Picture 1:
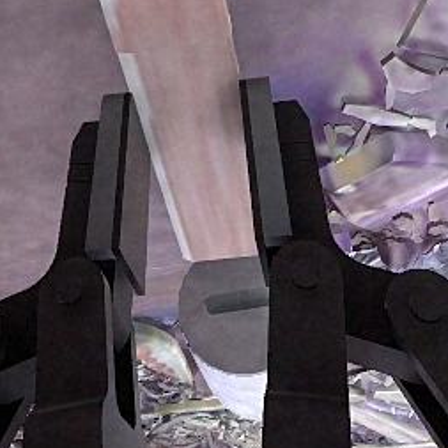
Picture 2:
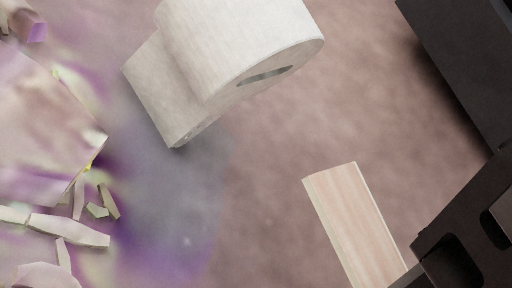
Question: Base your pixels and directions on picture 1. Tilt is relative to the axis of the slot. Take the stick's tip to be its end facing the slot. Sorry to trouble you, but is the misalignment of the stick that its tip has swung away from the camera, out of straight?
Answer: No
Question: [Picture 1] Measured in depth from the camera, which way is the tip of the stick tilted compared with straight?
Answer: Toward the camera
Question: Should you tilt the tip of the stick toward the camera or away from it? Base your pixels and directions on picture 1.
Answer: away
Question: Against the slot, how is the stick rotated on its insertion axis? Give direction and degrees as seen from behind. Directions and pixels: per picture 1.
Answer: Clockwise 2°
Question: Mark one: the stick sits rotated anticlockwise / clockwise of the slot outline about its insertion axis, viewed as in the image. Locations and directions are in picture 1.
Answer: clockwise
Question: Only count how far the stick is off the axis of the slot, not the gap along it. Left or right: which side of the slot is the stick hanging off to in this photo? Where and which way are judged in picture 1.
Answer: right
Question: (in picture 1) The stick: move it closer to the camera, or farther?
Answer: Farther
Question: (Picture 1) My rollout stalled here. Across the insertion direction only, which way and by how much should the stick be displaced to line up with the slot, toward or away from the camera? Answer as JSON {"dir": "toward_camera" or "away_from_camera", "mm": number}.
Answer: {"dir": "away_from_camera", "mm": 5}
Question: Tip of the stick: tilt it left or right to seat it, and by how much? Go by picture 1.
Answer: Right by 4°
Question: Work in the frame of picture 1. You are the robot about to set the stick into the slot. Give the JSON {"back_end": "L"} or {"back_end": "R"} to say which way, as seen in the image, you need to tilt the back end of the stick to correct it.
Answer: {"back_end": "L"}
